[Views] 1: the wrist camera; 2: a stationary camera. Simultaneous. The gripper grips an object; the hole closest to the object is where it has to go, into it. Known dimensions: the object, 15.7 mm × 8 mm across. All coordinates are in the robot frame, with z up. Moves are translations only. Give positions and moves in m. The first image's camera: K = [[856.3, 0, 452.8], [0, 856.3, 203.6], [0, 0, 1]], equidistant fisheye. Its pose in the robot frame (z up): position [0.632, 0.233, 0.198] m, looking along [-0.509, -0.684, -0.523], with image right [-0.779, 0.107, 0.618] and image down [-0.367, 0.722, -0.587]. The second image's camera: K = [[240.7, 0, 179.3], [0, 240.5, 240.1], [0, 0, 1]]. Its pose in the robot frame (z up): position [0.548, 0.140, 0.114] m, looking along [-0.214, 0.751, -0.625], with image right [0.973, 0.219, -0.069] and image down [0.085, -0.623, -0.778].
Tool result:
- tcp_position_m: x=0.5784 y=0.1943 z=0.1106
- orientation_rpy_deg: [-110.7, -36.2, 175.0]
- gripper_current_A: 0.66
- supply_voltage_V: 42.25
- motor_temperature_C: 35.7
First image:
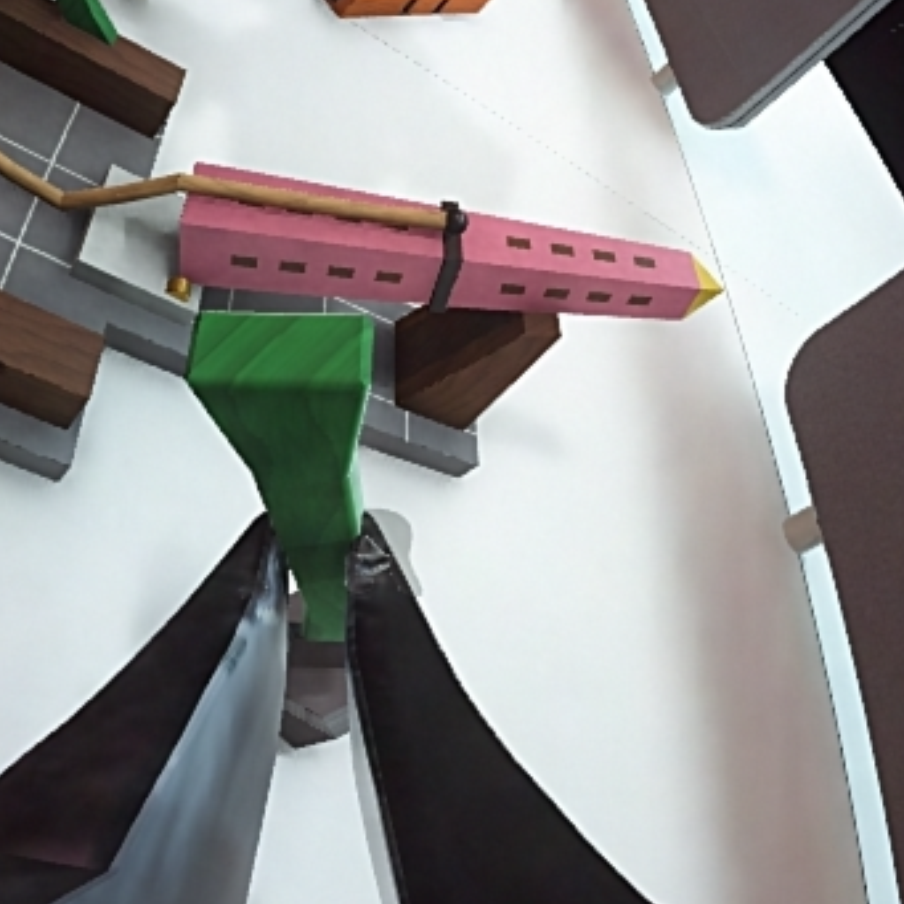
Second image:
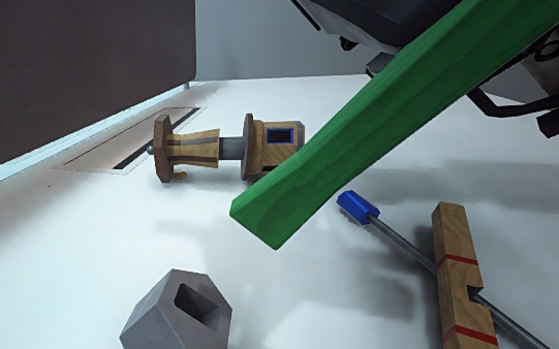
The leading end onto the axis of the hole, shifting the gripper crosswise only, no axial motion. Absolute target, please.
x=0.5842 y=0.1900 z=0.1064
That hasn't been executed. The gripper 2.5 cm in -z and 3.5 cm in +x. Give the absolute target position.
x=0.6134 y=0.1943 z=0.0856
